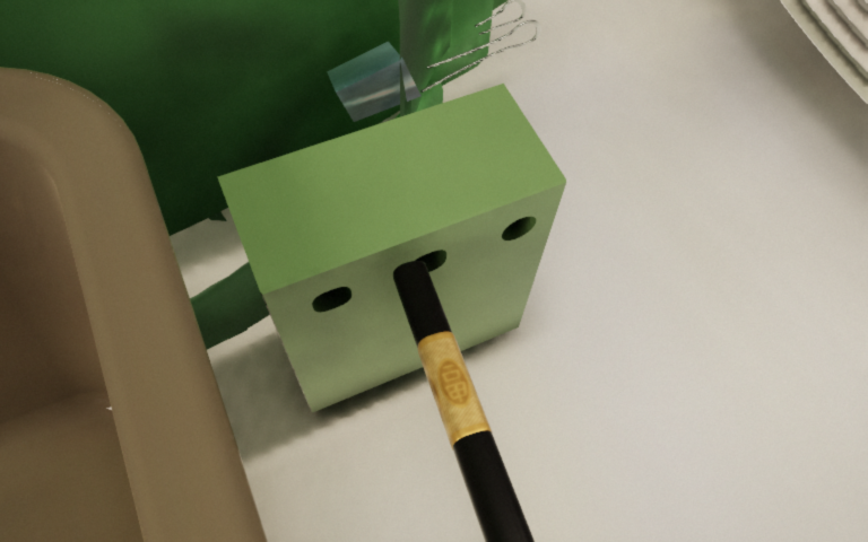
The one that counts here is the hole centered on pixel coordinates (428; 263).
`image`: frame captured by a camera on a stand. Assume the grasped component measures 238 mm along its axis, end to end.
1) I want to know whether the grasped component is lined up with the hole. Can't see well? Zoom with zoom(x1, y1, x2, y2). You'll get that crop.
zoom(310, 190, 530, 410)
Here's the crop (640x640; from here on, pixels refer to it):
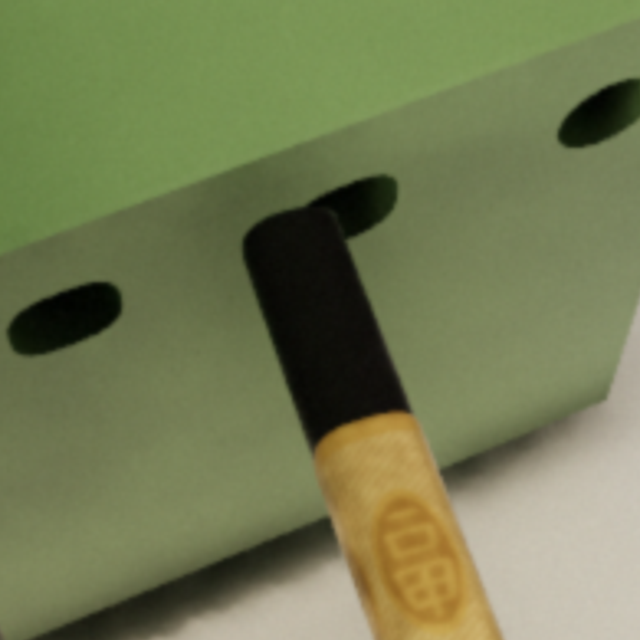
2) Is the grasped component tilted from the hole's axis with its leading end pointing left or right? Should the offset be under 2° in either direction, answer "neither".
Right
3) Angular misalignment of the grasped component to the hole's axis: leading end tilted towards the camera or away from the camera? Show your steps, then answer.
If it were straight, the grasped component would be seen about 64° from end-on
It's seen about 55° from end-on
Its tail end leans 64 - 55 = 9° towards the camera, so its leading end points away from the camera
=> Away
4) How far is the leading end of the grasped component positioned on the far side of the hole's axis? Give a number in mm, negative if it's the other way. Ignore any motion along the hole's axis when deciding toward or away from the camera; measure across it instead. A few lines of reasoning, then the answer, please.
Leading end at [287, 232], hole at [345, 213]
Gap along the axis ≈ 4.1 mm
Pushed straight in, it lands at [263, 184]
Its miss has a component of 62.5 px towards the camera
Scale that way ≈ 6.38 px/mm
Offset = 62.5 / 6.38 = 9.8 mm
=> -9.8
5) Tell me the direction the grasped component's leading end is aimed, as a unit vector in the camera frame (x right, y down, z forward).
[-0.31, -0.77, 0.56]
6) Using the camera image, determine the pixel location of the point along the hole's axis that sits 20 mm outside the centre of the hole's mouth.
[464, 448]
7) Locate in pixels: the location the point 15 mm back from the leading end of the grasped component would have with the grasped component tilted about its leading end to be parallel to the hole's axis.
[380, 421]
